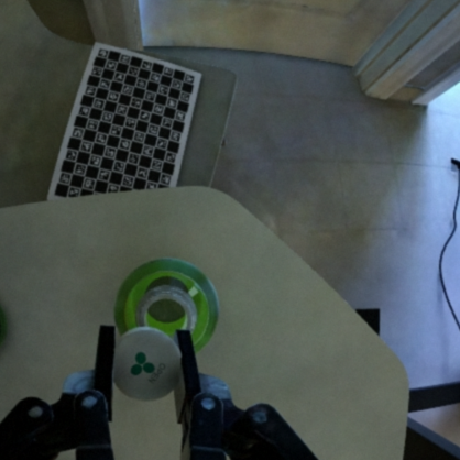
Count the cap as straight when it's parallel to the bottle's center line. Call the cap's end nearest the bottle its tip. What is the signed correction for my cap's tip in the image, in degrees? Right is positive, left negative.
7°
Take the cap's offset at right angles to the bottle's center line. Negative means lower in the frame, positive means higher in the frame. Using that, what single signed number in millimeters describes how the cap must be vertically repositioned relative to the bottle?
+16 mm
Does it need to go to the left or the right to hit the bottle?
right
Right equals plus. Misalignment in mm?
-9 mm
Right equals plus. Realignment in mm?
9 mm
